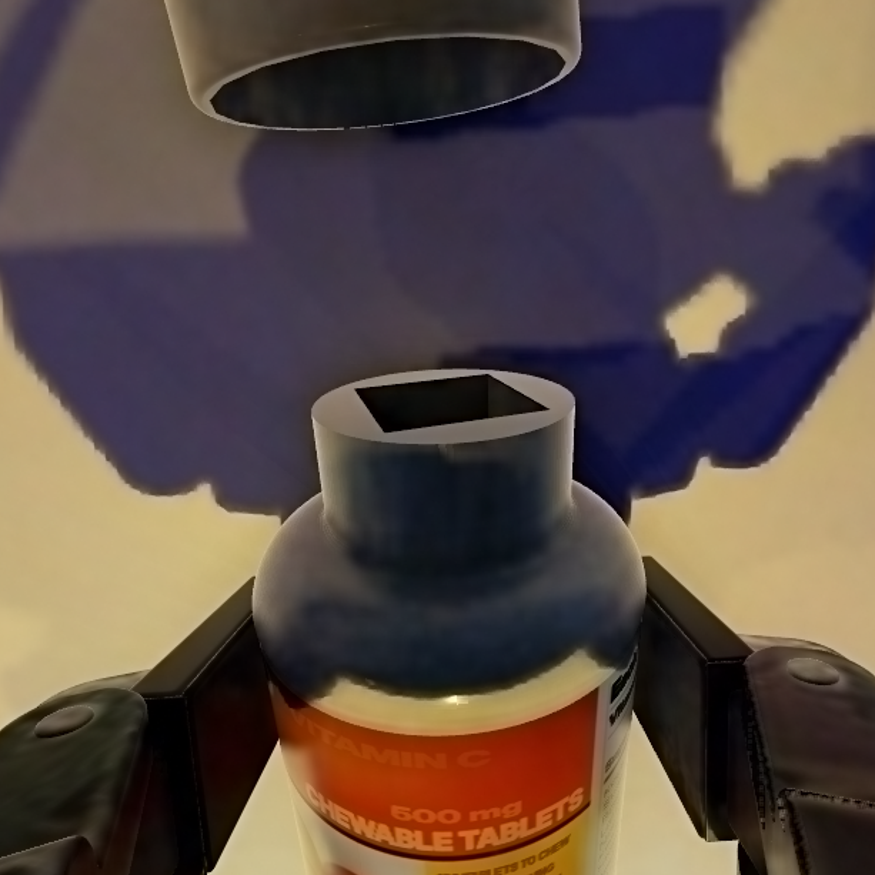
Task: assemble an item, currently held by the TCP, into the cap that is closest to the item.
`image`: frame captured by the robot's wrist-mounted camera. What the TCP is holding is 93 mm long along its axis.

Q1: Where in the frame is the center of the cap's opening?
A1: [392, 93]
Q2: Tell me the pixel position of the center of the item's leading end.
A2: [444, 398]
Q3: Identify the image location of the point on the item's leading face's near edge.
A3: [452, 443]
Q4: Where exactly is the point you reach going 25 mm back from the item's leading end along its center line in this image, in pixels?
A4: [451, 557]
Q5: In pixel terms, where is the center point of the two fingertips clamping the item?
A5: [455, 613]
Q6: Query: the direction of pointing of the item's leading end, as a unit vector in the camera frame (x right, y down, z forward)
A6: [-0.02, -0.93, -0.36]
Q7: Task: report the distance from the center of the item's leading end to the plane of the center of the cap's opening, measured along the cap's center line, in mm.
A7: 35.2
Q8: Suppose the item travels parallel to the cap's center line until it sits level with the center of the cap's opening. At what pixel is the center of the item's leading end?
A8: [397, 97]
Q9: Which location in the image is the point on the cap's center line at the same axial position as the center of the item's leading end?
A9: [442, 403]
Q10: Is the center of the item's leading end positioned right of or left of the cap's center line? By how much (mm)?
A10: 0.5 mm right
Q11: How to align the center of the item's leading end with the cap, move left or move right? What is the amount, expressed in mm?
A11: 0.5 mm left
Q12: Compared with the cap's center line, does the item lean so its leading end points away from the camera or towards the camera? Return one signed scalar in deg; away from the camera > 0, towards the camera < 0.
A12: 1
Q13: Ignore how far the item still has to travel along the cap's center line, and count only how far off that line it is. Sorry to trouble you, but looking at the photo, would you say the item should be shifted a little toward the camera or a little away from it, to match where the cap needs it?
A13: toward
